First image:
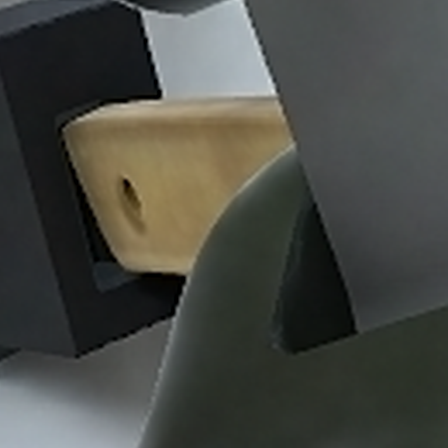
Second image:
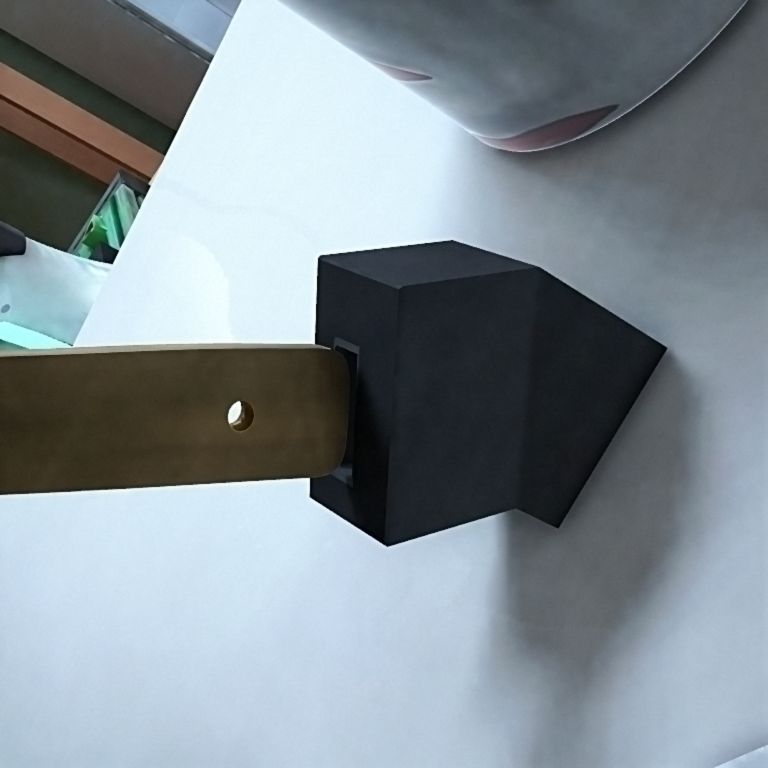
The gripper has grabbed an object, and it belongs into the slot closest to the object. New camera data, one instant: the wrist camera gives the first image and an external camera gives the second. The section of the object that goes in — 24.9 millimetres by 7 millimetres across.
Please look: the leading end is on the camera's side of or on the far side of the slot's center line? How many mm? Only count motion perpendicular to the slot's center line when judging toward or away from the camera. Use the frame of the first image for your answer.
far side, 0.3 mm
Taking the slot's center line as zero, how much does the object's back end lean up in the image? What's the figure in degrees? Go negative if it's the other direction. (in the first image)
1
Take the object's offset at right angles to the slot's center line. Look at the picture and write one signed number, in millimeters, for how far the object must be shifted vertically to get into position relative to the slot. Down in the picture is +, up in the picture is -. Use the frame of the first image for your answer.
+1.1 mm
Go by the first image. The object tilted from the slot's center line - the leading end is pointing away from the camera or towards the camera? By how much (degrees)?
away, 11°
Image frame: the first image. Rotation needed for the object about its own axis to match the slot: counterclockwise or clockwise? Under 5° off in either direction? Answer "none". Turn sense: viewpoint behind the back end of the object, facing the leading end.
clockwise
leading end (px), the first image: (104, 189)
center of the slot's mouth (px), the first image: (99, 196)
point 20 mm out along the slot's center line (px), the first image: (165, 200)
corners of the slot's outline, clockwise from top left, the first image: (55, 125), (99, 110), (141, 265), (98, 282)
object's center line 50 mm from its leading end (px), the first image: (218, 190)
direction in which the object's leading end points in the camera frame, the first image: [-0.52, 0.08, 0.85]
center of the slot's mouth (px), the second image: (342, 411)
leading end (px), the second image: (340, 409)
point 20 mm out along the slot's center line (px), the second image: (254, 430)
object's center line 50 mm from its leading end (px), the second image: (82, 418)
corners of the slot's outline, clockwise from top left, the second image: (334, 343), (357, 354), (351, 479), (329, 465)
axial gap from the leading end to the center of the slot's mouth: 1.0 mm
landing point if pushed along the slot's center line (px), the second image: (345, 408)
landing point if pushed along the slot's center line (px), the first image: (101, 189)
